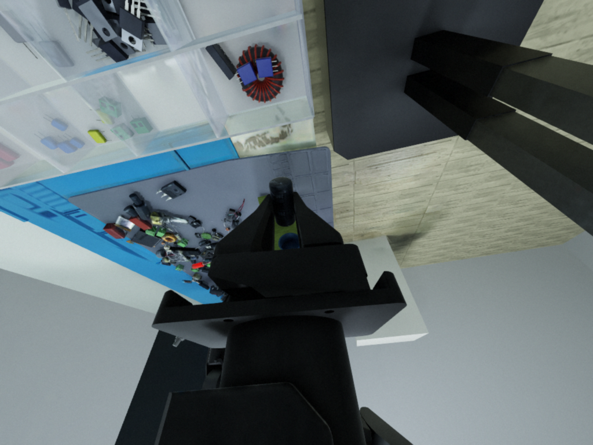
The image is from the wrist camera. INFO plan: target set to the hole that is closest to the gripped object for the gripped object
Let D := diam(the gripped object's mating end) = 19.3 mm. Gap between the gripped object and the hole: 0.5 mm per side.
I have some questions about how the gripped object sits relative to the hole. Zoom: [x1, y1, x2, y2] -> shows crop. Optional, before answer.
[240, 170, 370, 300]
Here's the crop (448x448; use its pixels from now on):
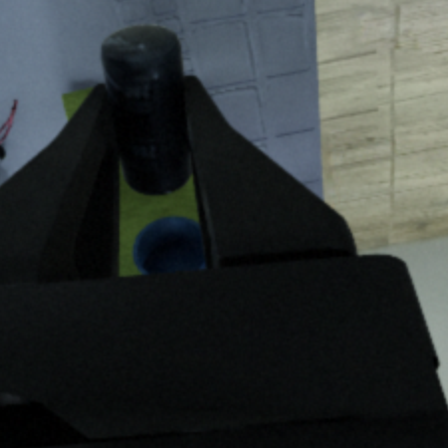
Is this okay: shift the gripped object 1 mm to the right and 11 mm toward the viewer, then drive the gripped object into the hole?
Not yet. Tilt the gripped object's back end 11° toward the viewer, pivoting on its leading end. Then make that move, and push it straight in.
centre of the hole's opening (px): x=172, y=248
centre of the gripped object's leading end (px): x=159, y=175
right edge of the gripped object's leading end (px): x=193, y=170
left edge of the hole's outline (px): x=136, y=254
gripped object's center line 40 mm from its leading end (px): x=138, y=42
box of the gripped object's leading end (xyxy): [125, 154, 193, 198]
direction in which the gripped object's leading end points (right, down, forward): [0.08, 0.76, 0.64]
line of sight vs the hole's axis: 33°
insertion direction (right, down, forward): [0.05, 0.63, 0.78]
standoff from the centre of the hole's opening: 20 mm
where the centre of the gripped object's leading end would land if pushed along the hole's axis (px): x=165, y=219
